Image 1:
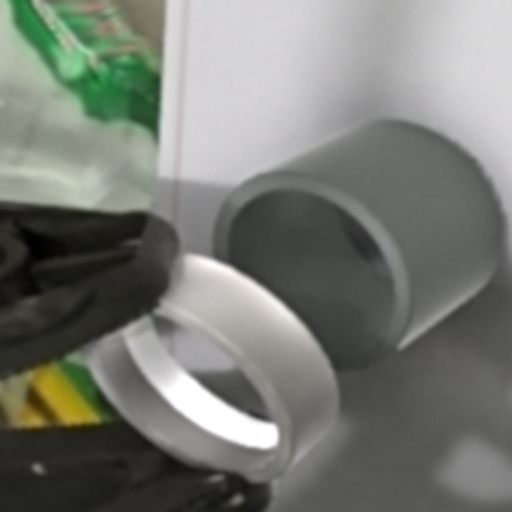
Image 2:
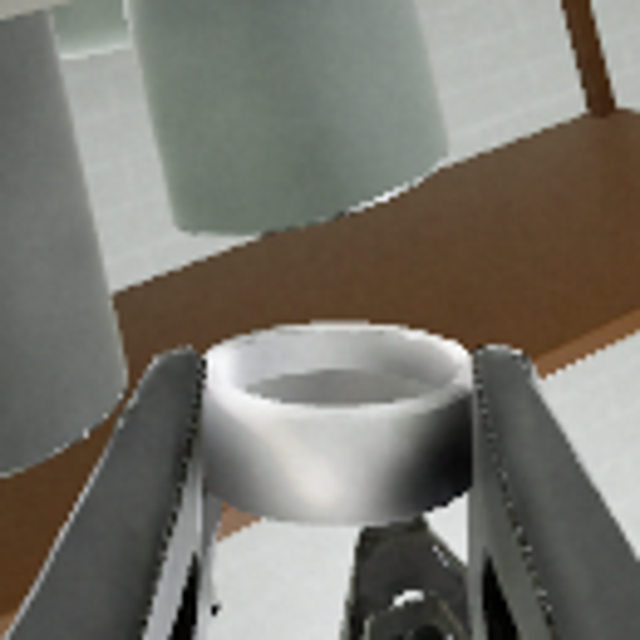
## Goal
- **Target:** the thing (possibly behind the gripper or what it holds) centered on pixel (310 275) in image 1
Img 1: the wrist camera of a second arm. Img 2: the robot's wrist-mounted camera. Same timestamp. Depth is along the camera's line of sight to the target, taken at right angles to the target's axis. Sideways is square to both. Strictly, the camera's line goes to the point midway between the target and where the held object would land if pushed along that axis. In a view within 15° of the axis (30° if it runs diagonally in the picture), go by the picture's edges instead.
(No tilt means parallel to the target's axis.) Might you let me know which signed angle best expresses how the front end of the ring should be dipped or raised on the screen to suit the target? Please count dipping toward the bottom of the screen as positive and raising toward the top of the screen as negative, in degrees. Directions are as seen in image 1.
+7°
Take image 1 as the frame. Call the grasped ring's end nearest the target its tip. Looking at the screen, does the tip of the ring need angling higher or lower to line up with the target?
Lower
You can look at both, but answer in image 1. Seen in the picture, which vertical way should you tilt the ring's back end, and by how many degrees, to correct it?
Up, 7°
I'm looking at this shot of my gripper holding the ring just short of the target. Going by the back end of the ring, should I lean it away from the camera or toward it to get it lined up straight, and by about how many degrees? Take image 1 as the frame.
Toward the camera, 14°
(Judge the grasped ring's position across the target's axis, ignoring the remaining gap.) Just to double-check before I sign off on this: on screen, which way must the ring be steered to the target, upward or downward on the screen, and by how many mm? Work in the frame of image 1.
Upward, 3 mm
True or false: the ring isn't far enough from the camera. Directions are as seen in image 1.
True
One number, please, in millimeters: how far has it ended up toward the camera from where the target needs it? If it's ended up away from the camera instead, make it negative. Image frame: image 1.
+1 mm
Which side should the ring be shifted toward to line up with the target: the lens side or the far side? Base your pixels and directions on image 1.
the far side
